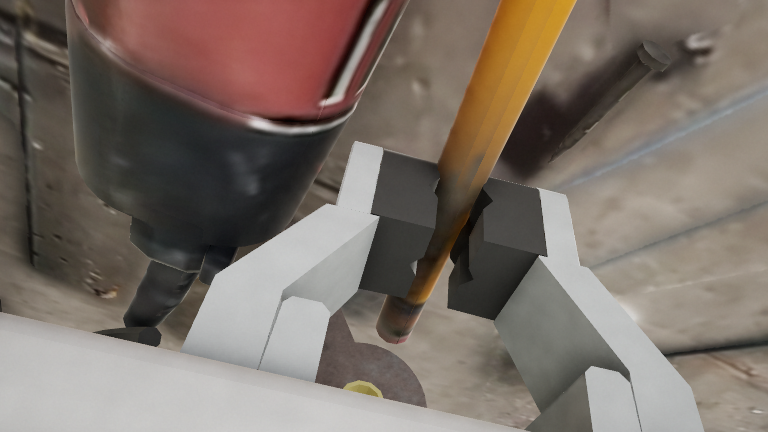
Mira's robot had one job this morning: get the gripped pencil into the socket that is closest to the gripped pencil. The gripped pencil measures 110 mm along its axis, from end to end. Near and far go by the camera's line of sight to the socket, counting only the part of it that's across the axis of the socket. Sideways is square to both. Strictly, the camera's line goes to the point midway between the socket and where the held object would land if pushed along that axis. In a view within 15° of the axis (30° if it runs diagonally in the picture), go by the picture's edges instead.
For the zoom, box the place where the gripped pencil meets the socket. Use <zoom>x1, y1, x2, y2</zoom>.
<zoom>250, 172, 510, 432</zoom>
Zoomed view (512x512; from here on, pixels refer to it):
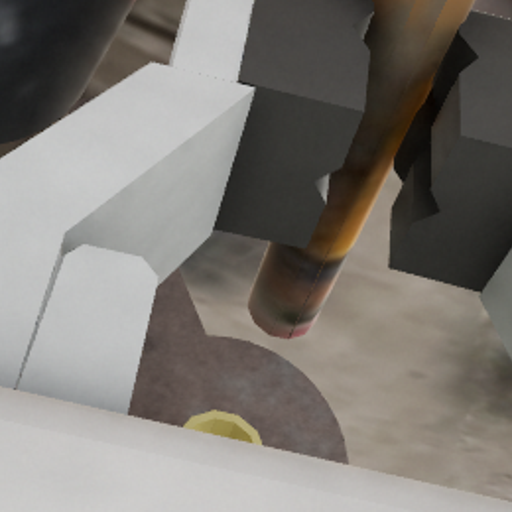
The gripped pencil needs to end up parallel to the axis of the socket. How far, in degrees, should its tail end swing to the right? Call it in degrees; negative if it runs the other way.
-1
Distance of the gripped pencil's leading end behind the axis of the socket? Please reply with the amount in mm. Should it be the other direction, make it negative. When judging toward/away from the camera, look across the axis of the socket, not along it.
4.4
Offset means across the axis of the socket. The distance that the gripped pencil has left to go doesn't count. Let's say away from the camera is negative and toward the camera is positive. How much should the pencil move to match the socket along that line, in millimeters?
+4.4 mm
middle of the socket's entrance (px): (219, 456)
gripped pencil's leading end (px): (278, 315)
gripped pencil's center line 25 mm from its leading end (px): (332, 192)
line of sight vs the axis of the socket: 24°
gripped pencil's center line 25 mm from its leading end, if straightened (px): (330, 191)
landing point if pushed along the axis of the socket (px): (231, 429)
